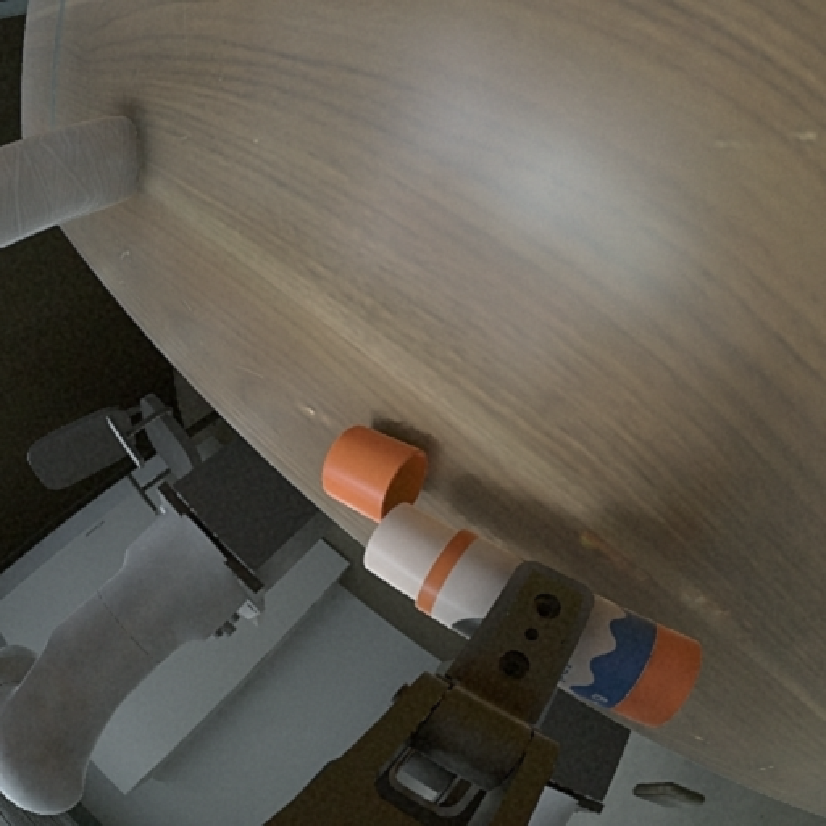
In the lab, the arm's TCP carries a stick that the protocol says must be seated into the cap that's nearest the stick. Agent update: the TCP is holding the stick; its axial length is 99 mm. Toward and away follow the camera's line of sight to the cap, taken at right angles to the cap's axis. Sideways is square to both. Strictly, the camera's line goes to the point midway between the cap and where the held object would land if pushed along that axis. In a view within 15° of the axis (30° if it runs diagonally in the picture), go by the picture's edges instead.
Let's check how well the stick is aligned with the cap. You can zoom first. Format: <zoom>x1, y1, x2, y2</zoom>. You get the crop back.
<zoom>240, 340, 620, 720</zoom>
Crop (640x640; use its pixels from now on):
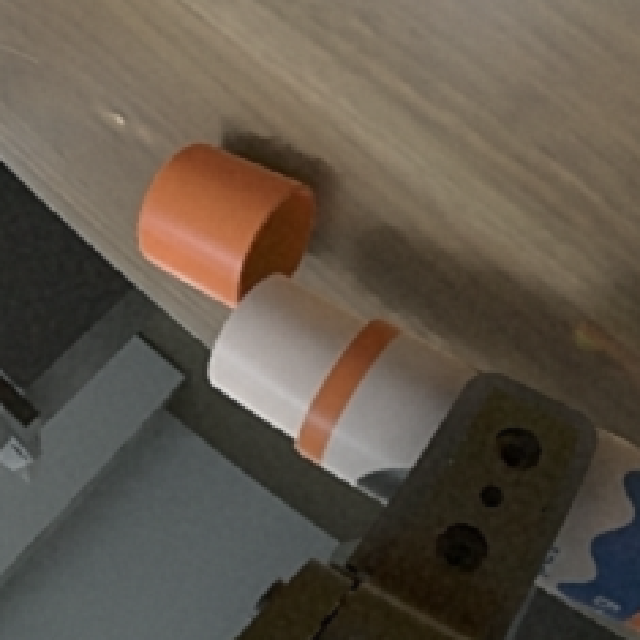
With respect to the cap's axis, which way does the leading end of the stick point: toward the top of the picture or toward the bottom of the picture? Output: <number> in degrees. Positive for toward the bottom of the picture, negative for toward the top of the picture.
-3
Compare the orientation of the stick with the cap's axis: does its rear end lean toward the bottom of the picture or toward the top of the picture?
down
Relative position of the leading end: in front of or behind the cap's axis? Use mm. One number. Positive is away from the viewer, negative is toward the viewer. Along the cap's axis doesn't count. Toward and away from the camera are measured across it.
-3.1
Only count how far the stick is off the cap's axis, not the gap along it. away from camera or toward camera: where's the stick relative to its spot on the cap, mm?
toward camera, 3.1 mm
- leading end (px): (250, 331)
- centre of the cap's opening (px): (279, 251)
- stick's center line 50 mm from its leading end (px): (490, 467)
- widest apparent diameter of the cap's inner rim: 129 px
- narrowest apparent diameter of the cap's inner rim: 47 px
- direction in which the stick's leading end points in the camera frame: [-0.82, -0.38, 0.44]
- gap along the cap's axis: 3.4 mm
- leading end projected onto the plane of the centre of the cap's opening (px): (235, 323)
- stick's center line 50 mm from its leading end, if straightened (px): (498, 451)
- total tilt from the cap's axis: 3 degrees
